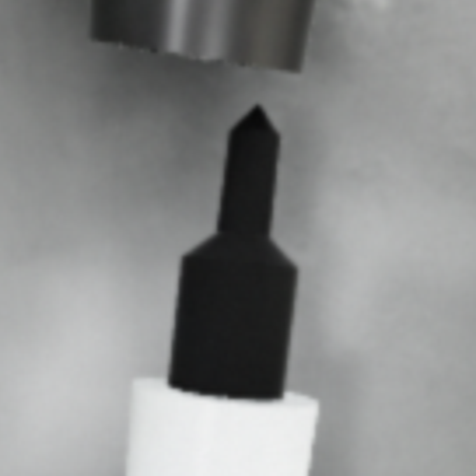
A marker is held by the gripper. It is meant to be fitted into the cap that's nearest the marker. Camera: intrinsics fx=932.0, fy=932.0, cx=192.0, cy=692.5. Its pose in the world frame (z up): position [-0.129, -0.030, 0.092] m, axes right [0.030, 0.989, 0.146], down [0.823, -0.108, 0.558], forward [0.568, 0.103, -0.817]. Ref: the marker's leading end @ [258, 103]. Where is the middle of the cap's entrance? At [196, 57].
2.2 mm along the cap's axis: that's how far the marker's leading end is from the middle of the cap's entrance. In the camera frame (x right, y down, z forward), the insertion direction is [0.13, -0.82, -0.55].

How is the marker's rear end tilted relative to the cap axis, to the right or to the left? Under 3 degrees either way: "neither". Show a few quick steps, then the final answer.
Leading end at [258, 103]
20 mm back along its center line: [227, 379]
If it were straight, that would be at [219, 371]
The difference has a component of 7.0 px to the right
At about 11.64 px/mm, that's 7.0 / 11.64 = 0.6 mm
Its rear end leans asin(0.6 / 20) = 2° that way, so its leading end points to the left
=> neither

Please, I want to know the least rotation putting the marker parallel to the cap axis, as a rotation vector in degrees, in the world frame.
[2, 10, 0]

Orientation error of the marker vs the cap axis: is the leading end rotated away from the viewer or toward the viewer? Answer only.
Away

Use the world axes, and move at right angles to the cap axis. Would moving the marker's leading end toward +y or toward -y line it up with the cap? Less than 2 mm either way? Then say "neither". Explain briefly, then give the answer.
Move to the right ≈ -5.1 mm, along [0.16, 0.97, 0.18]
Move away from the viewer ≈ 0.2 mm, along [0.02, 0.18, -0.98]
y: -5.1 × 0.97 + 0.2 × 0.18 = -4.9 mm
=> -y

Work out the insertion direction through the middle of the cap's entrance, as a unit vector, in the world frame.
[-0.99, 0.16, 0.01]
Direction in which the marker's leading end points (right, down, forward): [0.10, -0.91, -0.41]
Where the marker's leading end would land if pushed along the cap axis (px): [263, 68]
